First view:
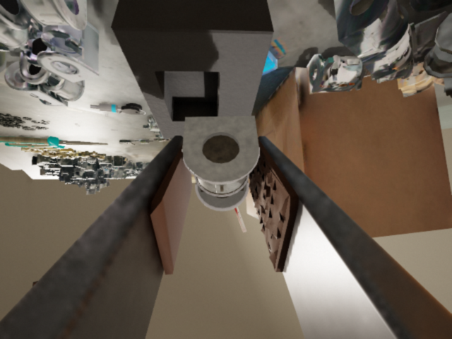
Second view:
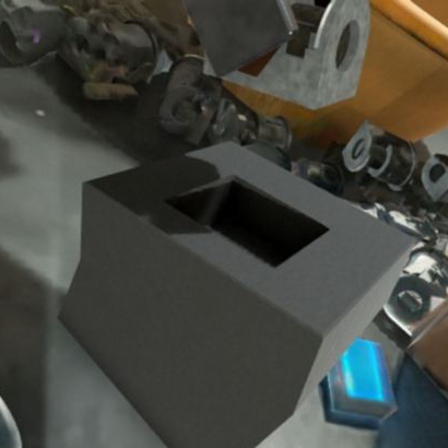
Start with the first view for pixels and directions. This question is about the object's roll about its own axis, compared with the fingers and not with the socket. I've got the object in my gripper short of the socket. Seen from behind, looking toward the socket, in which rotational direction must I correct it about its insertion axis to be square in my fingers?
Clockwise
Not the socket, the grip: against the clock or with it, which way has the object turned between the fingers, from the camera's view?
against
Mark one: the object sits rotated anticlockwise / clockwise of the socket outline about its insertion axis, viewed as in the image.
anticlockwise
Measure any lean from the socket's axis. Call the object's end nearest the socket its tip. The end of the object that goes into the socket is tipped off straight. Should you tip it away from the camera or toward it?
toward
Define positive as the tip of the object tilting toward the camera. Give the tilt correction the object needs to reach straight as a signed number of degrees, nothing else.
5
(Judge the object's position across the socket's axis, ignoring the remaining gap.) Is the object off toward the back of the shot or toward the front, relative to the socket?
Toward the front
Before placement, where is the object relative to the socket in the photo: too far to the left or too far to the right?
It's too far to the right.
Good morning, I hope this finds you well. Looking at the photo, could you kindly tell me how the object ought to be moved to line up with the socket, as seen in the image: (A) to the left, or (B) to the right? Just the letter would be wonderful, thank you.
A
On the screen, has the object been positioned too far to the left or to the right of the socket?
It has been positioned too far to the right.
